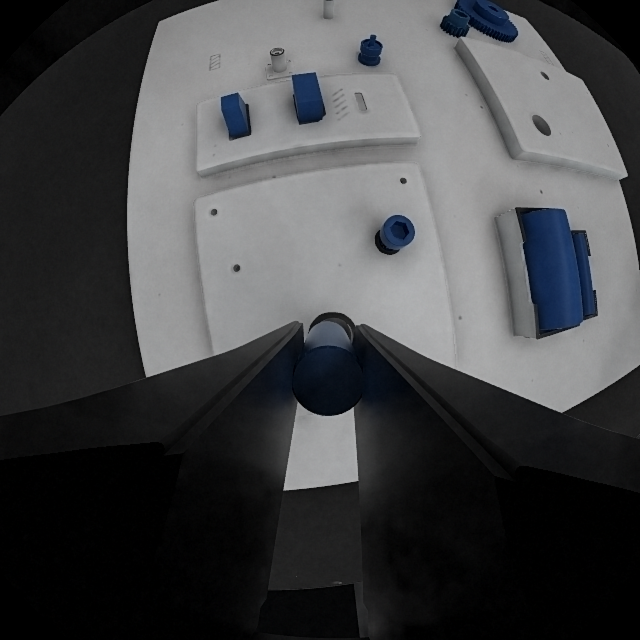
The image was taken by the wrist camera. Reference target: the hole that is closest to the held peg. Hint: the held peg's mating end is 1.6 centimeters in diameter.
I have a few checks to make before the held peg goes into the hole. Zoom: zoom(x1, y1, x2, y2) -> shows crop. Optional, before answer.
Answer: zoom(290, 310, 390, 410)
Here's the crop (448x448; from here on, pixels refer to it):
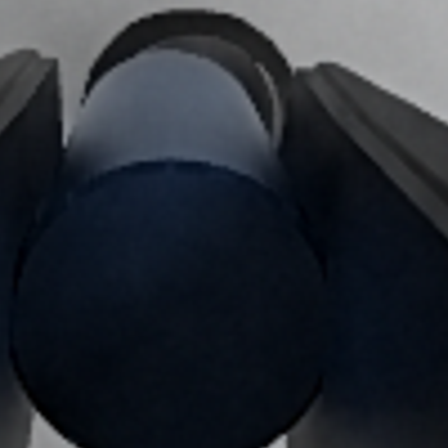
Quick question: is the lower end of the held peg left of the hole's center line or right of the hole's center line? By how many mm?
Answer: left, 2.8 mm
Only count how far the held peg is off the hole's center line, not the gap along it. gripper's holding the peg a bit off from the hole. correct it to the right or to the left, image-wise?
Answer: to the right
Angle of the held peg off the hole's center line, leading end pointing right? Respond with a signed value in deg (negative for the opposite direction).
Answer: 1
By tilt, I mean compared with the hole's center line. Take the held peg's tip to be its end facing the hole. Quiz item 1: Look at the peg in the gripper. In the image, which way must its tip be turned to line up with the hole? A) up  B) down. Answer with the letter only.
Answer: B
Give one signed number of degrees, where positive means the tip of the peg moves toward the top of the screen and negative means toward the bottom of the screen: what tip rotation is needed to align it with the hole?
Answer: -3
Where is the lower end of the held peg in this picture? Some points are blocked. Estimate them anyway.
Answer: (168, 142)
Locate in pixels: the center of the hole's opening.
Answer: (194, 123)
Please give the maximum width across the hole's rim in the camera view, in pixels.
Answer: 179 px
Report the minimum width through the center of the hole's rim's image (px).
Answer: 175 px
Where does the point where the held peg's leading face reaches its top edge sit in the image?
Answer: (168, 49)
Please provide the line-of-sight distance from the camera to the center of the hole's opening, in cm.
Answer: 12.1 cm
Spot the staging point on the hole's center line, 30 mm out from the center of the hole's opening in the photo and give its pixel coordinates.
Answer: (212, 168)
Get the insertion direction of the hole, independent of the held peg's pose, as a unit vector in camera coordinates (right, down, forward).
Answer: [0.00, -0.04, 1.00]
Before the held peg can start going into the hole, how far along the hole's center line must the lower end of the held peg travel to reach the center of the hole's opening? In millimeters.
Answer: Can't tell exactly from nearly end-on: probably 4 to 17 mm. A look from the side would settle it.
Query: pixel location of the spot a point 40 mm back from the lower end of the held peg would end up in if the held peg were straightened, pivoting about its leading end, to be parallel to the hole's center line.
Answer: (184, 231)
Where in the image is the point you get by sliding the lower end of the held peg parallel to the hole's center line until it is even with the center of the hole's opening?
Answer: (165, 126)
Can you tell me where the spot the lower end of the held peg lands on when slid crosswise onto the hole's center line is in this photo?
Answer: (200, 139)
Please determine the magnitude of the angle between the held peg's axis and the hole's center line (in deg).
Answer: 3 degrees
